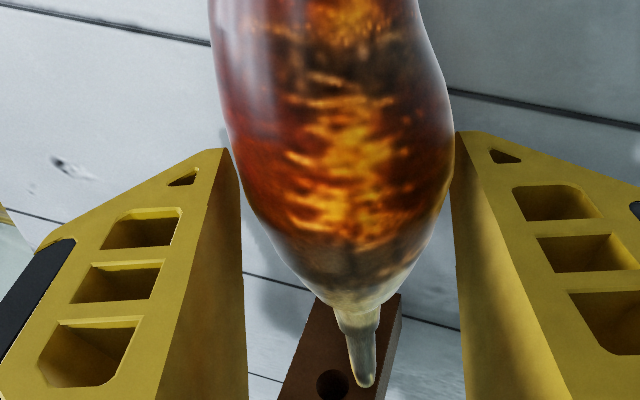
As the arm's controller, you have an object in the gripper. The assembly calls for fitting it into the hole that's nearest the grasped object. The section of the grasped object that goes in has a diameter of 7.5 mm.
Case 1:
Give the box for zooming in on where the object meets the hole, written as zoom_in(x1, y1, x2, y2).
zoom_in(320, 240, 480, 400)
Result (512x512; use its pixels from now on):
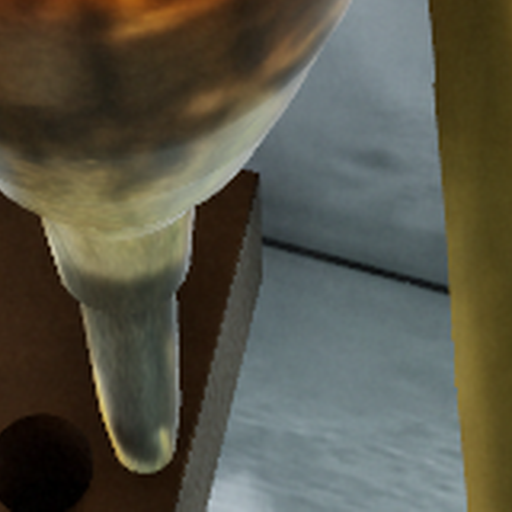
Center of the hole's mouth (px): [40, 464]
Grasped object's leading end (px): [145, 449]
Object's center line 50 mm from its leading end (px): [94, 85]
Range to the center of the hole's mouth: 16.0 cm
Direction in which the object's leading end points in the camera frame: [0.13, 0.76, 0.63]
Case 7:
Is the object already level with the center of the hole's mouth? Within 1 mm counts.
Yes
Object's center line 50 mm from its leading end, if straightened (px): [102, 142]
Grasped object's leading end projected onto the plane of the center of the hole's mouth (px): [146, 453]
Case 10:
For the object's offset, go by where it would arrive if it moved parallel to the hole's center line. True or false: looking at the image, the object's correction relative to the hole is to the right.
False
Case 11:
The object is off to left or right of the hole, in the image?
Right
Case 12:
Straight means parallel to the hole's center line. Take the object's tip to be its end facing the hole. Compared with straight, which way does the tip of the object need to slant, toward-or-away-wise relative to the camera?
Away from the camera
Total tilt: 6 degrees
